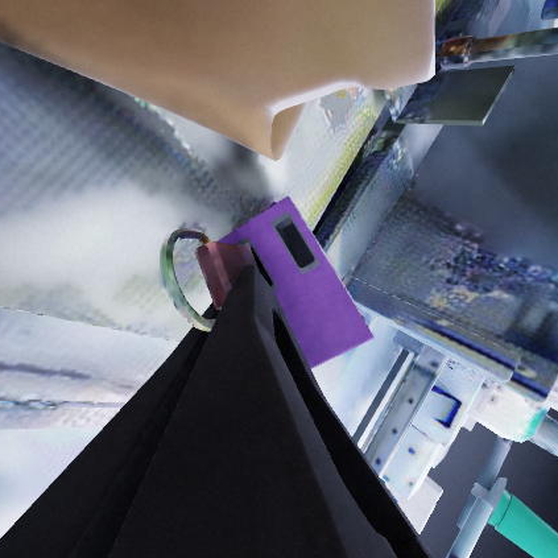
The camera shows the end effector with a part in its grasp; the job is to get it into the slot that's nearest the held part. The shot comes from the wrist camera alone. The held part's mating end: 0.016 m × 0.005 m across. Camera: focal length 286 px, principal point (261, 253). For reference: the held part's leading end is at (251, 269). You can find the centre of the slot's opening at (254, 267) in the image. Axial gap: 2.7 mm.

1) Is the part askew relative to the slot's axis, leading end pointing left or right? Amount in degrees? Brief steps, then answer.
Leading end at (251, 269)
30 mm back along its center line: (210, 276)
If it were straight, that would be at (218, 277)
The difference has a component of 8.0 px left
At about 4.04 px/mm, that's 8.0 / 4.04 = 2.0 mm
Its rear end leans asin(2.0 / 30) = 4° that way, so its leading end points right
=> 4 deg right

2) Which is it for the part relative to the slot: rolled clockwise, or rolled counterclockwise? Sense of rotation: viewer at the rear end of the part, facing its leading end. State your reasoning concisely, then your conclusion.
Across its leading end, its midline runs from (243, 246) to (260, 291)
Matched to the slot, that would run from (240, 248) to (263, 290)
So it's rolled about 8° clockwise
=> clockwise
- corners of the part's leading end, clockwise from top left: (236, 249), (249, 244), (267, 289), (253, 294)
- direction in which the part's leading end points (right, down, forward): [0.29, 0.00, 0.96]
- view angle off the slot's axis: 15 deg
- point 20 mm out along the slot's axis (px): (235, 271)
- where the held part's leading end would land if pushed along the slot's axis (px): (253, 268)
